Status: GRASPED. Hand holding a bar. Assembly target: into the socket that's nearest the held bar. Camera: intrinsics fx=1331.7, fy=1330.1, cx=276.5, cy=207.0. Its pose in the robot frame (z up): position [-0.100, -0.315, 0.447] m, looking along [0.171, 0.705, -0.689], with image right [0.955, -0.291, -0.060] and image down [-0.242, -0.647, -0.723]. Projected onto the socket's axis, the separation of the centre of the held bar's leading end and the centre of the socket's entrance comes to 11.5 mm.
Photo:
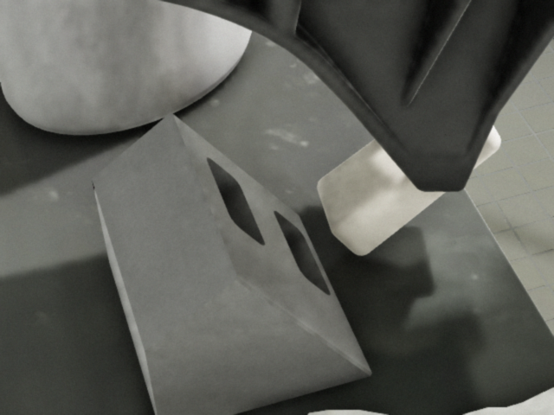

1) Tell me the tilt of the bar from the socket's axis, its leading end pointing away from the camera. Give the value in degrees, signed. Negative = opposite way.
0

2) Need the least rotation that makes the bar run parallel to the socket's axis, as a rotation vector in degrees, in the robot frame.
[0, 0, 0]

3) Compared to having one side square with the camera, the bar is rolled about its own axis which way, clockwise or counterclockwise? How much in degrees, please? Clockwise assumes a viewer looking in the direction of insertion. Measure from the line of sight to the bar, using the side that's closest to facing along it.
Counterclockwise, 33°

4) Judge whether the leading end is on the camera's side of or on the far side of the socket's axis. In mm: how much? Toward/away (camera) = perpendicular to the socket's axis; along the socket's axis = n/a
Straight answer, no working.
Far side, 2.3 mm

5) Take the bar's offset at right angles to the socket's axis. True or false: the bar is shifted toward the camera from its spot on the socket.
False

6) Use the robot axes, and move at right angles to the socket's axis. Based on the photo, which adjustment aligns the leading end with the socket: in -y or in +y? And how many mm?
-y, 2.4 mm

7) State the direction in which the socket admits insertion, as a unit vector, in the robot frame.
[-0.83, 0.00, -0.56]

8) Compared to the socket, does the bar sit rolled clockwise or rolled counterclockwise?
Clockwise

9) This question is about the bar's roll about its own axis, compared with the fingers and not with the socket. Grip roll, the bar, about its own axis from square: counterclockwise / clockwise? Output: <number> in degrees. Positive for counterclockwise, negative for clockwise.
-9
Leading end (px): (334, 221)
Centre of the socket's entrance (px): (301, 252)
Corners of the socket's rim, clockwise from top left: (271, 207), (301, 231), (333, 299), (301, 275)
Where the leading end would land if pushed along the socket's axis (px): (301, 248)
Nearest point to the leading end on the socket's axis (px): (335, 226)
